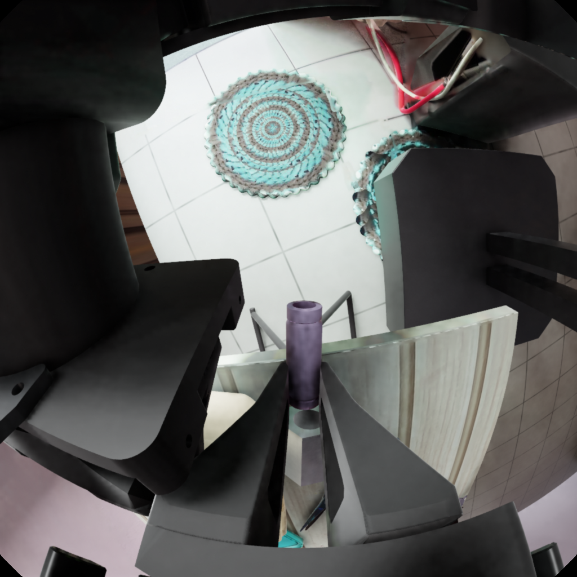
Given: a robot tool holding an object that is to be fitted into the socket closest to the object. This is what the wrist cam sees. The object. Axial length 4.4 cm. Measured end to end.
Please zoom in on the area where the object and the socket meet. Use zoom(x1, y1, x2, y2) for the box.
zoom(180, 300, 390, 510)
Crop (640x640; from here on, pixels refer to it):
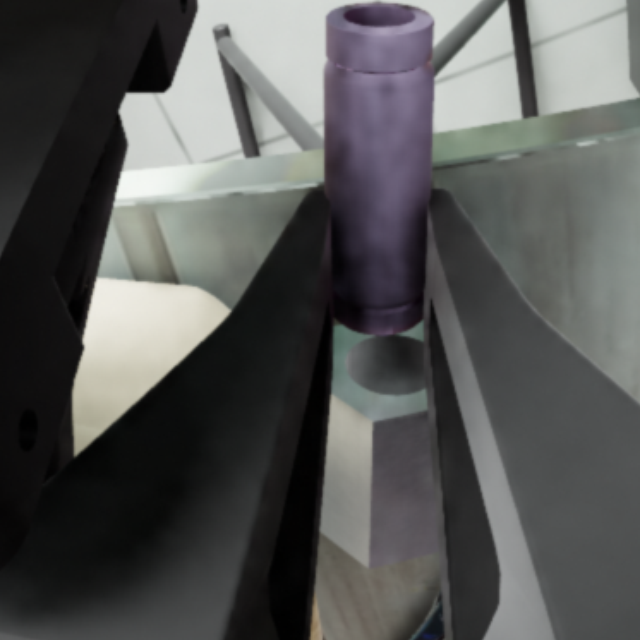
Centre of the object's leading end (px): [378, 309]
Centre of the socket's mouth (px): [393, 363]
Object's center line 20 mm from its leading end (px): [379, 190]
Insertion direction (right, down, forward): [0.01, 0.97, 0.26]
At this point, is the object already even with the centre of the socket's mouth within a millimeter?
No
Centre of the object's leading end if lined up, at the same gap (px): [395, 288]
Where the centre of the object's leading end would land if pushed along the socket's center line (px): [376, 384]
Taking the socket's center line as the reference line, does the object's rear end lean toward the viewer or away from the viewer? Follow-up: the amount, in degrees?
1° away
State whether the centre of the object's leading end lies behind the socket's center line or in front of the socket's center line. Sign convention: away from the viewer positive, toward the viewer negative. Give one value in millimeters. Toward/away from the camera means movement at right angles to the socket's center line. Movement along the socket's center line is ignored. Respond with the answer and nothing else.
-5
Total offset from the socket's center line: 6 mm
